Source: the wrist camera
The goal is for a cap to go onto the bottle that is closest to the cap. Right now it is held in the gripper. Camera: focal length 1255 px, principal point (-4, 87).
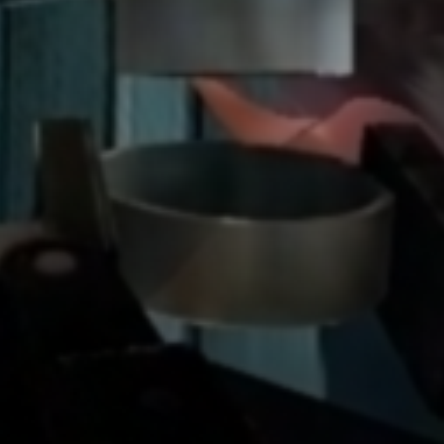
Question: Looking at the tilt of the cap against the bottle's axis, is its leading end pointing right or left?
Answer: right
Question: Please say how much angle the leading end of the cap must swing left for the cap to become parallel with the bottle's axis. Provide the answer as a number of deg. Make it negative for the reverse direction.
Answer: 4
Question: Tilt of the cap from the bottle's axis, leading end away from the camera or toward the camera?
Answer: toward
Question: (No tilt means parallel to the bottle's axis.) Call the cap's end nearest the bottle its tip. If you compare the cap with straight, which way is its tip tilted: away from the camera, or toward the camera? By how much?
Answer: Toward the camera, 12 degrees
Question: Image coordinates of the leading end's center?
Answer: (235, 177)
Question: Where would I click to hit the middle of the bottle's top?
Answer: (232, 74)
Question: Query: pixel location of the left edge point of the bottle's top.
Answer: (115, 75)
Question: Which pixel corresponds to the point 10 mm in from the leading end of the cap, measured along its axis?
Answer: (230, 252)
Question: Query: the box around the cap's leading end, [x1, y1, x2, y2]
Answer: [81, 140, 395, 224]
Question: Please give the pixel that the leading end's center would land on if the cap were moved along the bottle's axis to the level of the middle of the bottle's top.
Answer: (234, 73)
